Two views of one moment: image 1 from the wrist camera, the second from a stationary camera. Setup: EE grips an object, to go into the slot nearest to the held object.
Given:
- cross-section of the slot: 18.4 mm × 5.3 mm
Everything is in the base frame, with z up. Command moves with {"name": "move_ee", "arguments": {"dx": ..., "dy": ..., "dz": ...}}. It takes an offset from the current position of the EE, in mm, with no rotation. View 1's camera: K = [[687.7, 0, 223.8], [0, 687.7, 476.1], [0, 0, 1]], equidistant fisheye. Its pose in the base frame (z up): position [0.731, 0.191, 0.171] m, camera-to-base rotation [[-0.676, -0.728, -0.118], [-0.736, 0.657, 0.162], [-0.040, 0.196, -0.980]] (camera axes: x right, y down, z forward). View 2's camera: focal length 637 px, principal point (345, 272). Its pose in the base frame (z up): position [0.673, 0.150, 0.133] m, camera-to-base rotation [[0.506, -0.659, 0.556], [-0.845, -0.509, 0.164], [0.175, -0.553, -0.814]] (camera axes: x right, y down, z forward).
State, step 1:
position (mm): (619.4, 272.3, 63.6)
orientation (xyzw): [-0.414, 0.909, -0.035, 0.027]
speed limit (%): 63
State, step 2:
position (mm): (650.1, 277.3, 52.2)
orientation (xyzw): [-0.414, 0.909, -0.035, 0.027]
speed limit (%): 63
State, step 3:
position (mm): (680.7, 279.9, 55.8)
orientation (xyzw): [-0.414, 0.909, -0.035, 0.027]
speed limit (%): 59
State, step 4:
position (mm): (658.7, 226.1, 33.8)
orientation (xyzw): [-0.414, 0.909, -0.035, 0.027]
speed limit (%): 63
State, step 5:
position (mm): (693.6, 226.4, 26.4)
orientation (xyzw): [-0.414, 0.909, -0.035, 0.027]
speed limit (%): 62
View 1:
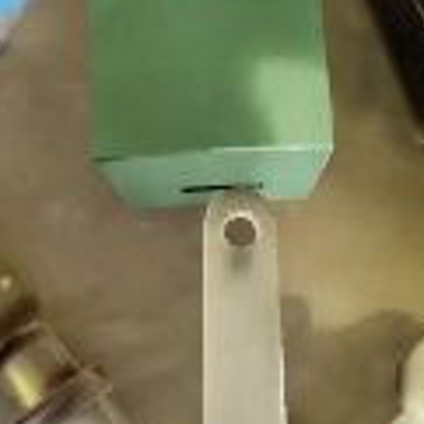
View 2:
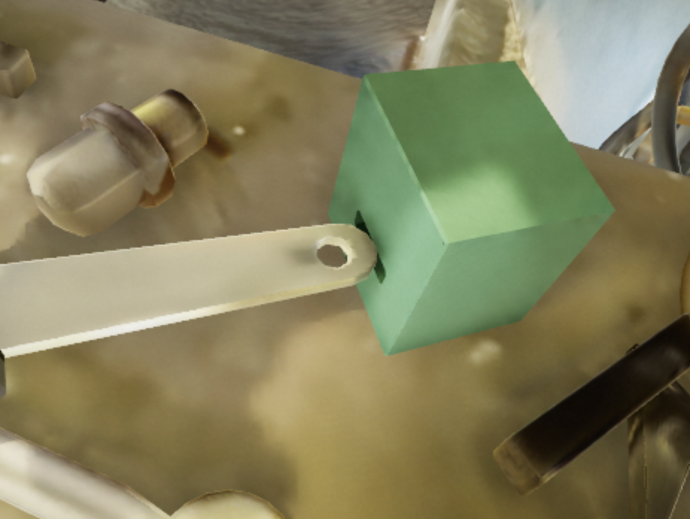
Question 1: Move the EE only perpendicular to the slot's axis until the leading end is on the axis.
{"name": "move_ee", "arguments": {"dx": 2.3, "dy": 2.8, "dz": -4.3}}
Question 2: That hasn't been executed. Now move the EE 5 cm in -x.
{"name": "move_ee", "arguments": {"dx": -50.0, "dy": 0.0, "dz": 0.0}}
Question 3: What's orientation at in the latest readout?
[-0.414, 0.909, -0.035, 0.027]
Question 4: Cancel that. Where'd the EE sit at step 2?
(650.1, 277.3, 52.2)
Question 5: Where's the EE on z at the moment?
26.4
